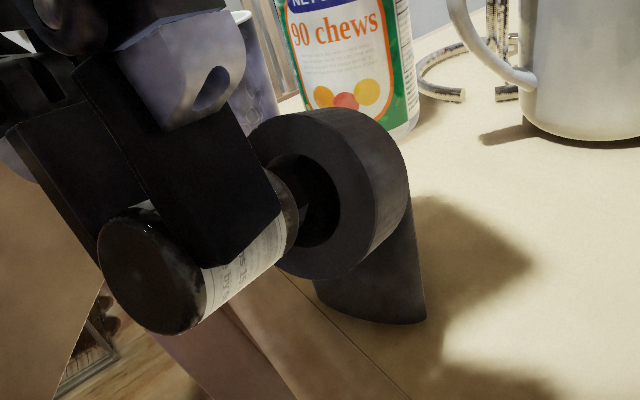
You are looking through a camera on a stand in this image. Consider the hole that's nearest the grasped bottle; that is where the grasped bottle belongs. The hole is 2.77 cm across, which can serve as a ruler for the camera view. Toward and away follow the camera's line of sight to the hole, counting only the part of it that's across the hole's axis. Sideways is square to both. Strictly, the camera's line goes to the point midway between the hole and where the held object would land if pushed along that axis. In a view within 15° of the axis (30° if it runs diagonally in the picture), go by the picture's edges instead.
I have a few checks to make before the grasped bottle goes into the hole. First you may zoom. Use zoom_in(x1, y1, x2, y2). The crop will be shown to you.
zoom_in(100, 70, 430, 400)
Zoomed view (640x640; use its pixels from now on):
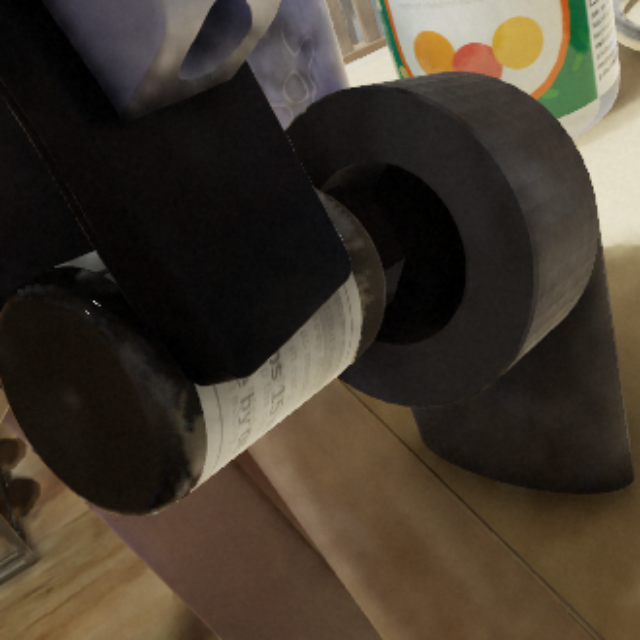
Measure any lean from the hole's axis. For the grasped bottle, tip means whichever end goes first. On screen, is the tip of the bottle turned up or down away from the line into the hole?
up
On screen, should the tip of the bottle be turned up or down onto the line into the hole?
down
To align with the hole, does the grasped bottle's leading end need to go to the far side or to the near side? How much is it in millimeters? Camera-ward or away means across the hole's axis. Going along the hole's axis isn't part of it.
2.2 mm to the near side
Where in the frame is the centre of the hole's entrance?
(381, 255)
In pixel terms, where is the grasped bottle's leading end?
(348, 250)
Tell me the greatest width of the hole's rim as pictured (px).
190
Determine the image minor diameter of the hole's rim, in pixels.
149
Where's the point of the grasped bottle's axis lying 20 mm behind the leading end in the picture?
(255, 304)
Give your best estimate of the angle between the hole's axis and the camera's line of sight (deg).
38
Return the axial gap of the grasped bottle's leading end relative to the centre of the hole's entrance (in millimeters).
3.8
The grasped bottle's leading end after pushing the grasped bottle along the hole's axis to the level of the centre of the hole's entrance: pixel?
(363, 243)
